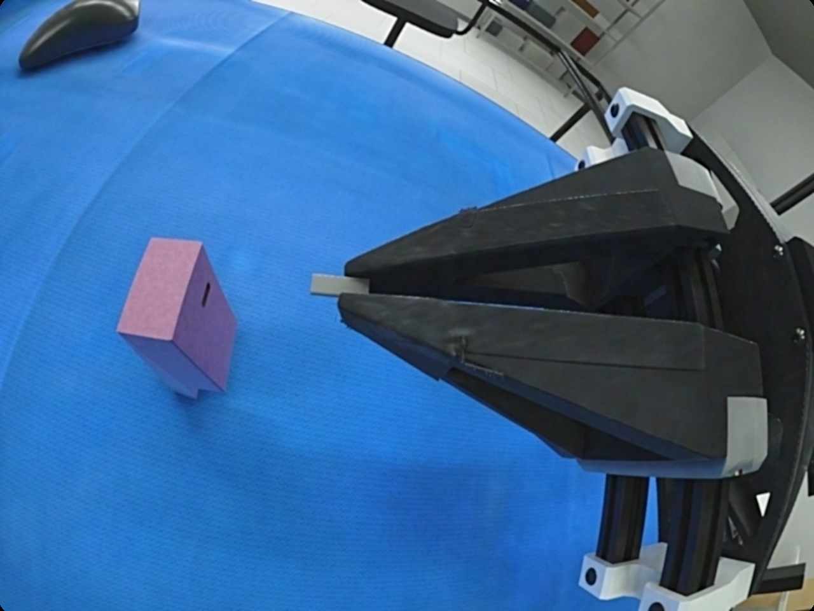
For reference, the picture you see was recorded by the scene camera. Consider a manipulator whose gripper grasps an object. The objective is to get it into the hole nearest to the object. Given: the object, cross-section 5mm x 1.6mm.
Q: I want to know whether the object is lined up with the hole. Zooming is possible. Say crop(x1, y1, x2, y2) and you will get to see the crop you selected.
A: crop(160, 80, 450, 370)
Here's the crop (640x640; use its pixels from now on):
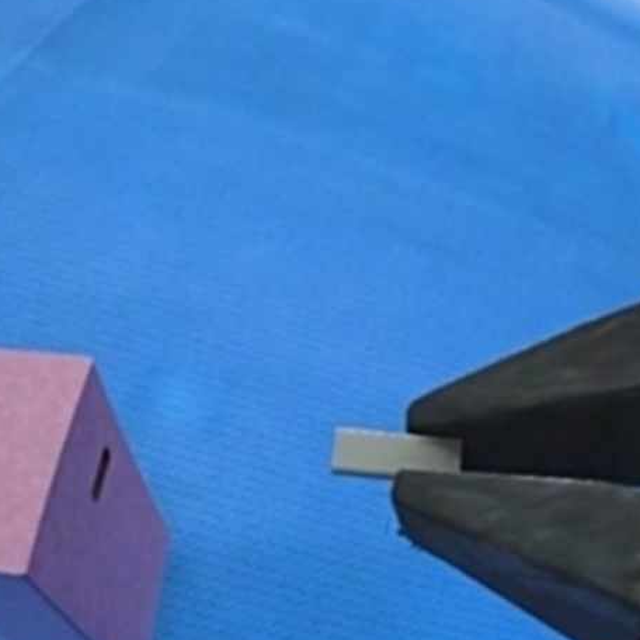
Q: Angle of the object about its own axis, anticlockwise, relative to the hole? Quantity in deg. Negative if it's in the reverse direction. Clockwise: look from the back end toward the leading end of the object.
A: +8
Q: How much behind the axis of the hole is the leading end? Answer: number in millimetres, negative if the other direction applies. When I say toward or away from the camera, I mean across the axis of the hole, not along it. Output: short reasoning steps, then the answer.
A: Leading end at (334,451), hole at (101,474)
Gap along the axis ≈ 23.8 mm
Pushed straight in, it lands at (119,427)
Its miss has a component of 13.3 px away from the viewer
Scale that way ≈ 3.29 px/mm
Offset = 13.3 / 3.29 = 4.0 mm
Answer: +4.0
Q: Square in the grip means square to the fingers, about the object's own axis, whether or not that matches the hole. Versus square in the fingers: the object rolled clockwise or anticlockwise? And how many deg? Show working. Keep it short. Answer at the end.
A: Across its leading end, its midline runs from (331,473) to (337,429)
Square in the fingers, that would run from (331,473) to (337,429)
So it's rolled about 0°
Answer: 0°
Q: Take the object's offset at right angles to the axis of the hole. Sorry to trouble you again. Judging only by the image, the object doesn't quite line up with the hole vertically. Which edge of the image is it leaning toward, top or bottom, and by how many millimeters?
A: Top, 5.0 mm
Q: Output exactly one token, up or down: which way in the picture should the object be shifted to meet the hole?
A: down
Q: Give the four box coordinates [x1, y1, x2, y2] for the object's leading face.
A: [331, 428, 337, 474]
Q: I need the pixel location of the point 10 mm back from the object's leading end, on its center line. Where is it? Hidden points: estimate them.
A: (430,460)
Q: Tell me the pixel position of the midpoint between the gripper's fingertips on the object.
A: (435,463)
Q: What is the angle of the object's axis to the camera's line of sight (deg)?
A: 85°
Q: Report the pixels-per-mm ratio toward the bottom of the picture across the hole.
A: 10.0
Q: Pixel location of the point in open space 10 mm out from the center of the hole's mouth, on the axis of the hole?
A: (191,485)
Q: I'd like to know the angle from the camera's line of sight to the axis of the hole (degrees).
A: 69°
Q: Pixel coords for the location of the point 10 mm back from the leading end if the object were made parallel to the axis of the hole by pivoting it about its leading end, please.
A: (430,462)
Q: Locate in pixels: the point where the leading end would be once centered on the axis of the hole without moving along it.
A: (326,500)
